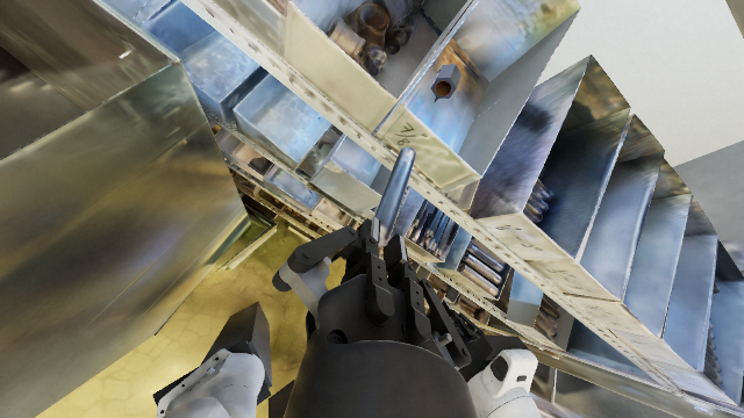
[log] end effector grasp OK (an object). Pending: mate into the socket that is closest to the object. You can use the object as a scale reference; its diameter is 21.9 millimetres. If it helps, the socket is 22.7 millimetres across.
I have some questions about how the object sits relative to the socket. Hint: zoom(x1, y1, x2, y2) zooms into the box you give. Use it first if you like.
zoom(310, 50, 490, 230)
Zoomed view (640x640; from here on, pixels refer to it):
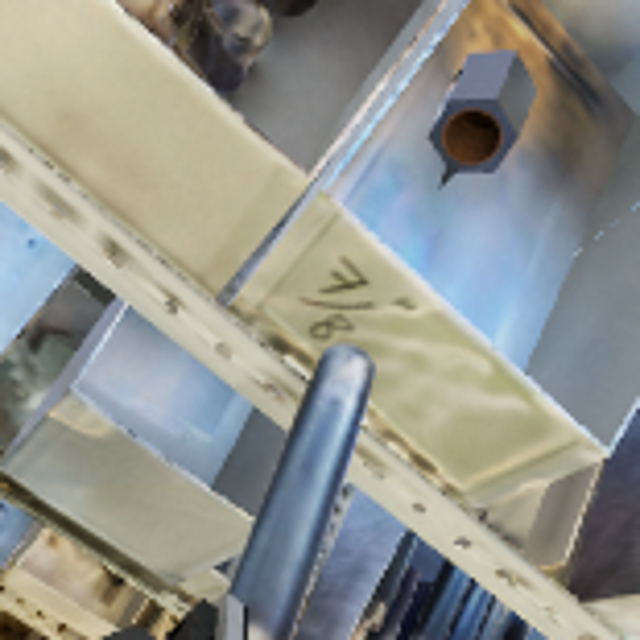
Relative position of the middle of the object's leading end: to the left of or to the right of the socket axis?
left
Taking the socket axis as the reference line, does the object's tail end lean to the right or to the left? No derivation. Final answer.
right
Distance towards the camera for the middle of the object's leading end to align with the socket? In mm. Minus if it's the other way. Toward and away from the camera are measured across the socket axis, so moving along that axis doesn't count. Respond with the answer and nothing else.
-6.4
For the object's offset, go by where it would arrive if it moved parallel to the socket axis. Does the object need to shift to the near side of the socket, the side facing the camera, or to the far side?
far
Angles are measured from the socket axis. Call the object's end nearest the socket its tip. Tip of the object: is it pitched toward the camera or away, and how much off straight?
Away, 8°
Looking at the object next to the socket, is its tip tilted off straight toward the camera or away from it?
Its tip is tilted off away from the camera.
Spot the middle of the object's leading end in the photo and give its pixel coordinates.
[347, 366]
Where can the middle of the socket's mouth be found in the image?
[471, 137]
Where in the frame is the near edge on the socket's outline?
[482, 112]
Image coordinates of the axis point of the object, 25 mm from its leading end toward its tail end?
[329, 417]
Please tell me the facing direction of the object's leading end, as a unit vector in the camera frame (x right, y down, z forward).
[0.32, -0.80, 0.50]
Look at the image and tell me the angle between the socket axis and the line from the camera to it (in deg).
36°
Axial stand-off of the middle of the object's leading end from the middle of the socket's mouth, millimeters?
Unclear at this size: about 133 to 173 mm. A closer look would help.
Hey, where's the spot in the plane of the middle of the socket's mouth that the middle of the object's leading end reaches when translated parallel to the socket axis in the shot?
[456, 116]
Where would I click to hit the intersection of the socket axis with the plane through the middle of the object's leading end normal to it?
[367, 386]
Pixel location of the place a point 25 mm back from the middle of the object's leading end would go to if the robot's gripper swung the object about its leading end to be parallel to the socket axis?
[323, 421]
